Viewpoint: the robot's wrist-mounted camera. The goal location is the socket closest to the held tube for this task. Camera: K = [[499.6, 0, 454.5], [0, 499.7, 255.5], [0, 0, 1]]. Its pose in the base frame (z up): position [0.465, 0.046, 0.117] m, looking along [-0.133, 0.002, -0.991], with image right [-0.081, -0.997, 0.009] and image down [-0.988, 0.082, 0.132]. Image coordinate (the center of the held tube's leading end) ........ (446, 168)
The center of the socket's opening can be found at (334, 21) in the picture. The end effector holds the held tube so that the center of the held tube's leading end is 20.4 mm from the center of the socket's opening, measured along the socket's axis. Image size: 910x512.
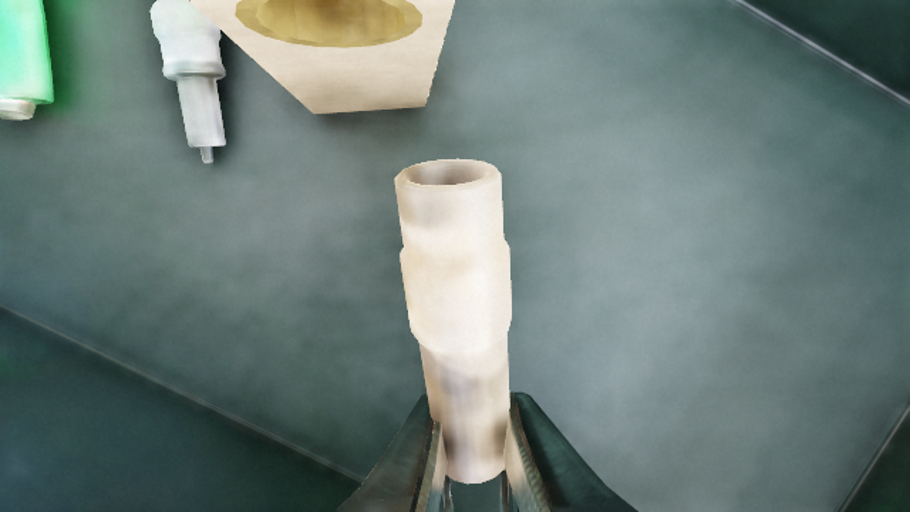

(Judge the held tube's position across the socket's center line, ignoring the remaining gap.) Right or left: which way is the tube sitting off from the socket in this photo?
right

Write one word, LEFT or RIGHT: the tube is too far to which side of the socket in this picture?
RIGHT

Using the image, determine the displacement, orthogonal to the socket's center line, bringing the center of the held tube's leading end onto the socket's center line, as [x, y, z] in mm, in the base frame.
[0.0, 13.2, -0.3]

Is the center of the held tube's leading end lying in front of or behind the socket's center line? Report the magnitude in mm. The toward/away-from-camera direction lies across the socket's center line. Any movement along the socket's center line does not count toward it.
in front, 1.6 mm

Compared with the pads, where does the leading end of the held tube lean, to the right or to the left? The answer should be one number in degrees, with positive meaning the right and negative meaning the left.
-3.4

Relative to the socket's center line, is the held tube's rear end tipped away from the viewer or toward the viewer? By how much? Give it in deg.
away, 19.2 deg

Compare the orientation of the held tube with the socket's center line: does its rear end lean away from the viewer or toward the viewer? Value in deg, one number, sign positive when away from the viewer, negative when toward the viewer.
19.2

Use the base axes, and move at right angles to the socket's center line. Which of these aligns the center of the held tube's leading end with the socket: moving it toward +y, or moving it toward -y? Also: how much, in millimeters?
+y, 13.2 mm
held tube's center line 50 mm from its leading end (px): (470, 433)
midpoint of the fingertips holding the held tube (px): (470, 422)
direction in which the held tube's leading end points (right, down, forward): [-0.08, -0.89, -0.45]
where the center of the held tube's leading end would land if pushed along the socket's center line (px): (433, 12)
